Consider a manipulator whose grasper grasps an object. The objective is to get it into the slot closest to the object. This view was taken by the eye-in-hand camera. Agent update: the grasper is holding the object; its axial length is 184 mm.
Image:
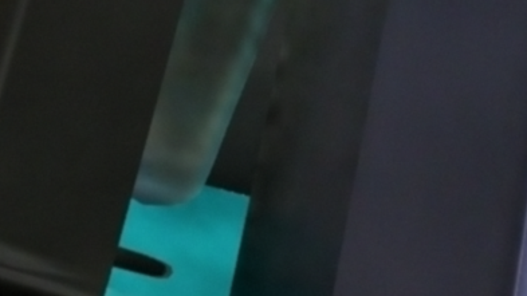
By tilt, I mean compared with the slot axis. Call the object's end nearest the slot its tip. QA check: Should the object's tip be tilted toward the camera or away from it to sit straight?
The tip should be tilted 5° toward the camera.
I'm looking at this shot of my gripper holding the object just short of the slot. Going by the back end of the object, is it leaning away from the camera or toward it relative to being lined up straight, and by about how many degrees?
Toward the camera, 5°
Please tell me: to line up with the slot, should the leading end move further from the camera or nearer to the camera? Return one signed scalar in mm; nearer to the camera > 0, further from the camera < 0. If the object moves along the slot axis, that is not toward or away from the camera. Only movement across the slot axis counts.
+2.2
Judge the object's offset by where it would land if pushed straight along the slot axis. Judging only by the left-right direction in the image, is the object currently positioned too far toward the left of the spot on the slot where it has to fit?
No
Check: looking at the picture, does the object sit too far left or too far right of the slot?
Too far right
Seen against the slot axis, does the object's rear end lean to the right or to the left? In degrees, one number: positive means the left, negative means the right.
-1
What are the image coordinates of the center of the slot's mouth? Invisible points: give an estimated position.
(111, 255)
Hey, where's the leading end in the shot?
(132, 195)
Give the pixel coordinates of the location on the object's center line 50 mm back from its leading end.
(189, 26)
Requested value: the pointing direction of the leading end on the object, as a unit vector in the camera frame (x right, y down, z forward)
[-0.12, 0.38, 0.92]
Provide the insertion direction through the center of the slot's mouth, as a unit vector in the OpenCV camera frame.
[-0.12, 0.45, 0.88]
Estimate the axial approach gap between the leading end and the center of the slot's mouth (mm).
18.3 mm
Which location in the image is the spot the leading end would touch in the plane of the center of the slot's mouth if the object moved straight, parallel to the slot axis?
(120, 242)
